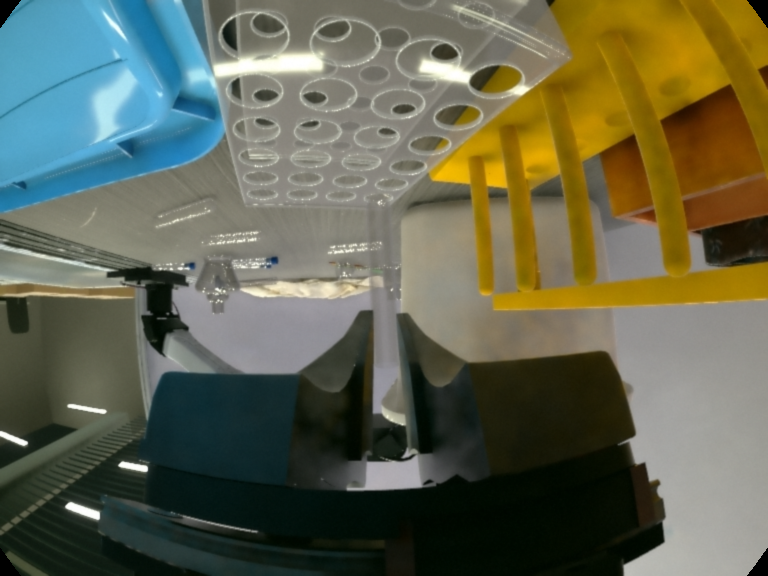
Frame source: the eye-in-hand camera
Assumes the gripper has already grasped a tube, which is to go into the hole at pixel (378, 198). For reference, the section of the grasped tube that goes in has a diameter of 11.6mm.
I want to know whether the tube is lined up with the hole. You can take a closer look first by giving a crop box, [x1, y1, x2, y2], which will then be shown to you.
[320, 160, 450, 290]
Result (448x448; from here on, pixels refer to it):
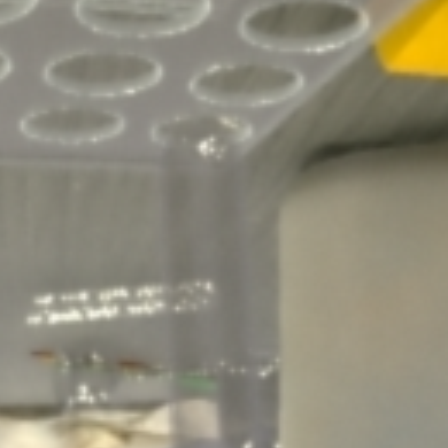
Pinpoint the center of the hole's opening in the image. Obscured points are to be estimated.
(201, 133)
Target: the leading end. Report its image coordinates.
(198, 126)
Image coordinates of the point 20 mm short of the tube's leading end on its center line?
(206, 273)
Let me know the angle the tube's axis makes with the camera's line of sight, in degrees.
76
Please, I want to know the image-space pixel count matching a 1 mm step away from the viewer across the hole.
2.3
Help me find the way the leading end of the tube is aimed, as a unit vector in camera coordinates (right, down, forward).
[-0.05, -1.00, -0.05]
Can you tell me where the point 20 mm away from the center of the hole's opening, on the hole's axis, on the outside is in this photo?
(207, 269)
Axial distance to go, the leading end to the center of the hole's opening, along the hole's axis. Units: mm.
2.2 mm
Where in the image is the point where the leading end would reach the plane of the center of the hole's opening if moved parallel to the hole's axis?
(197, 111)
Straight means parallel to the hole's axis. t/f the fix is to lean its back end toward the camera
true
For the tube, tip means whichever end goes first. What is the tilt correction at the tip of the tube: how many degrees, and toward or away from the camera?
6° away from the camera
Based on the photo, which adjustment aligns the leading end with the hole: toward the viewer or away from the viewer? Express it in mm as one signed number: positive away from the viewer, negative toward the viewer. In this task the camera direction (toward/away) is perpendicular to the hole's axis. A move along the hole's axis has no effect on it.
9.3
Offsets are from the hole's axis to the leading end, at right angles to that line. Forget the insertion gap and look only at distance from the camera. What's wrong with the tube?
Too close to the camera.
